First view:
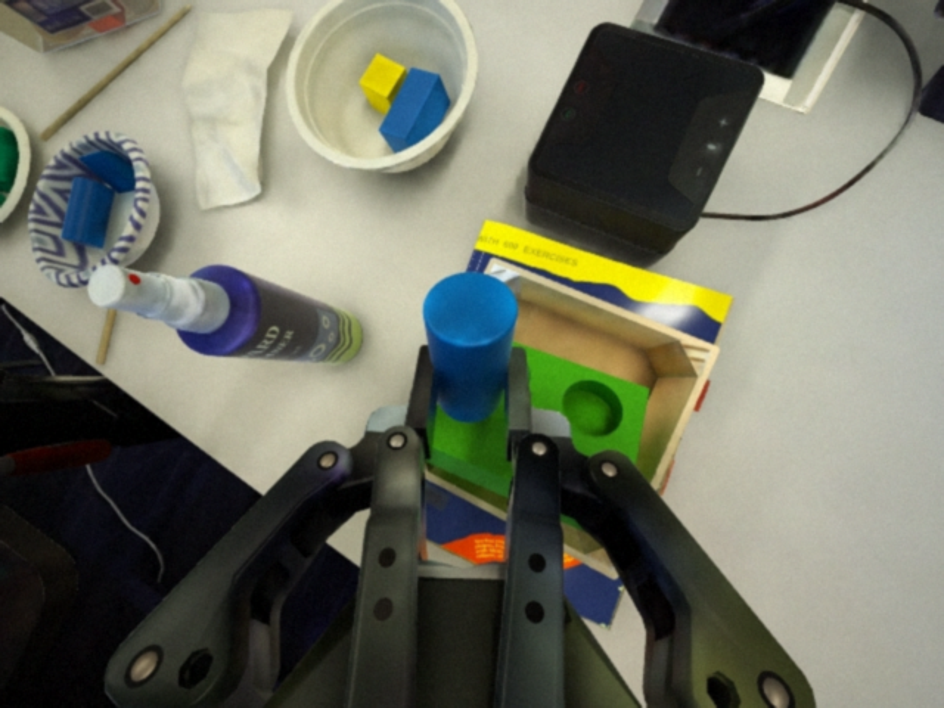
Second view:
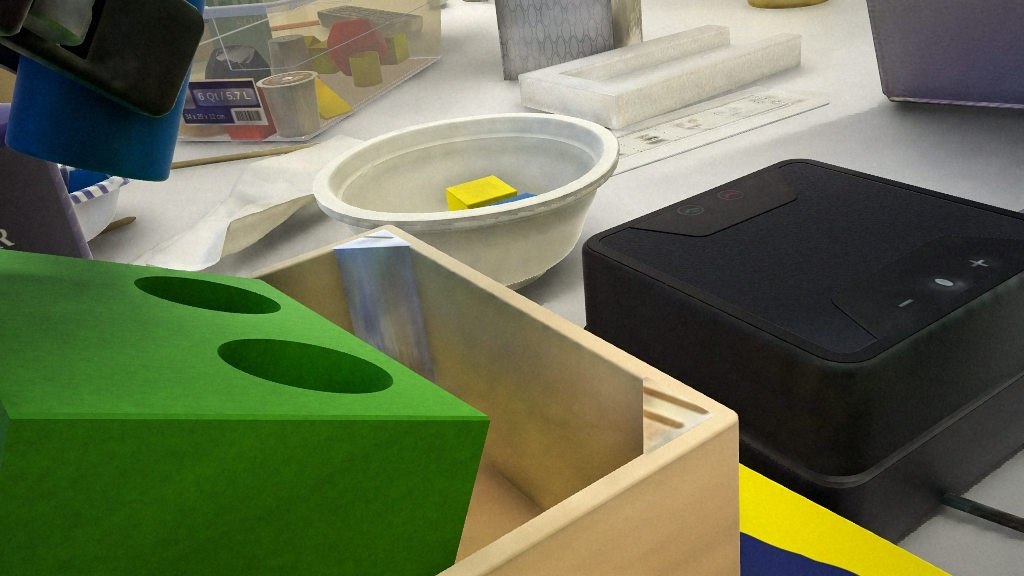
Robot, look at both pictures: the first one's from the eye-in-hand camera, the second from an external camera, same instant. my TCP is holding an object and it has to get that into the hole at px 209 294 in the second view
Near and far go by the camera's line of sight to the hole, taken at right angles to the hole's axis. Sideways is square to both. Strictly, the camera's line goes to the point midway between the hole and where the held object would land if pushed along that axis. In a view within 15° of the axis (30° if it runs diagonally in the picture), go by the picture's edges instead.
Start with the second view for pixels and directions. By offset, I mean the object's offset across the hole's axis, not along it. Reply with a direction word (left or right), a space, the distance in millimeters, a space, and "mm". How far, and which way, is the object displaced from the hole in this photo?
left 27.1 mm

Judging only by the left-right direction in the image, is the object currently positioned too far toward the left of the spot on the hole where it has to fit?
Yes

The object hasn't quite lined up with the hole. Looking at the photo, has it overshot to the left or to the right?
It has overshot to the left.
